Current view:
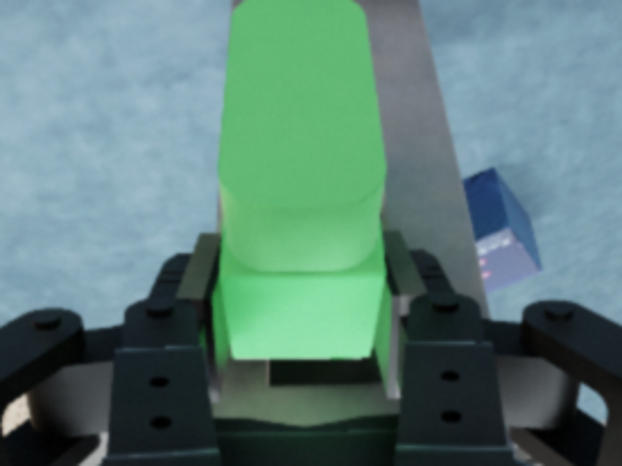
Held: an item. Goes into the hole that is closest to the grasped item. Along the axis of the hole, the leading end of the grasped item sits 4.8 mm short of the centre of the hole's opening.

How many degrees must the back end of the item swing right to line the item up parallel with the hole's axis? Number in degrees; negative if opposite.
0
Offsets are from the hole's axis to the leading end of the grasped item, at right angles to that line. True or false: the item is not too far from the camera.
False
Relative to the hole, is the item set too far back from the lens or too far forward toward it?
Too far back from the lens, 3.0 mm.
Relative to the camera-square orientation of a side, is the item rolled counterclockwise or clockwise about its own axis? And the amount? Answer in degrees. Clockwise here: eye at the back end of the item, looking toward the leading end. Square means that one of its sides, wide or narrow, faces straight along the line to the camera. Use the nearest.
counterclockwise, 2°
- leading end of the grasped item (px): [299, 247]
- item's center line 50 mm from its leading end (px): [302, 103]
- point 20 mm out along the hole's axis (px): [334, 223]
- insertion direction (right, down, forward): [-0.01, 0.73, 0.69]
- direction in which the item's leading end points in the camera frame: [-0.02, 0.74, 0.67]
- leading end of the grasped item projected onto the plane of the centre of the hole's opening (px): [299, 257]
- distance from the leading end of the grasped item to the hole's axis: 8.6 mm
